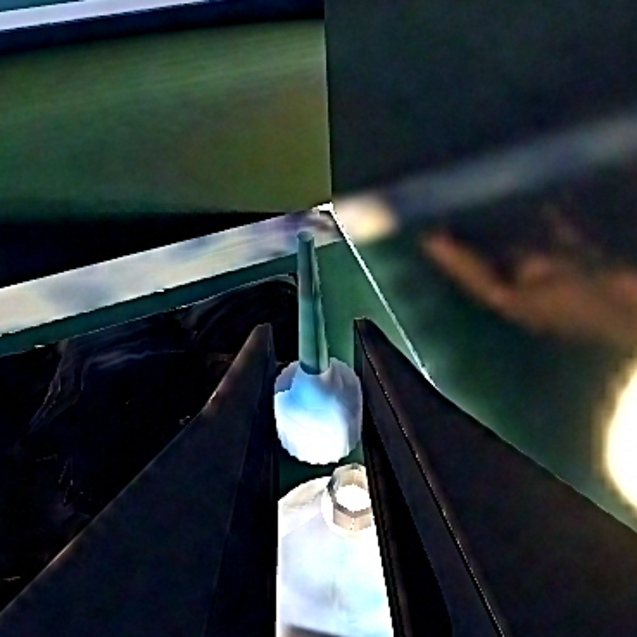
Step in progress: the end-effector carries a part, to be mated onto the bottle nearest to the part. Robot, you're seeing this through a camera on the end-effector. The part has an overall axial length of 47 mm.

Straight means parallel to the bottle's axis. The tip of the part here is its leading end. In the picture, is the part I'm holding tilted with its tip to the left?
No
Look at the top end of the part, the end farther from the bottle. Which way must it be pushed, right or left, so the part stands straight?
Right
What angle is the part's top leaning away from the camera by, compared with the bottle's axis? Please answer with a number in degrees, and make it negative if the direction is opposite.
0.9
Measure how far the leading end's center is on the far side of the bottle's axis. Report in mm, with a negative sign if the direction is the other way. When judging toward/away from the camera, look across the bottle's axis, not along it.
-4.7
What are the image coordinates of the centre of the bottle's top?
(354,489)
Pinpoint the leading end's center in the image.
(319,423)
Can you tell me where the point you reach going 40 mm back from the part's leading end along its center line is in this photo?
(307,269)
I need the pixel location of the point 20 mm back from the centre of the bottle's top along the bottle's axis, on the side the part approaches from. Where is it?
(360,444)
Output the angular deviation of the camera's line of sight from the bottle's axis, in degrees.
24.9°
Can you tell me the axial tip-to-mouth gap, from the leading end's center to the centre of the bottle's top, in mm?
34.4 mm
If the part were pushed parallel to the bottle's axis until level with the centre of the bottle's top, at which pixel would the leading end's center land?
(315,505)
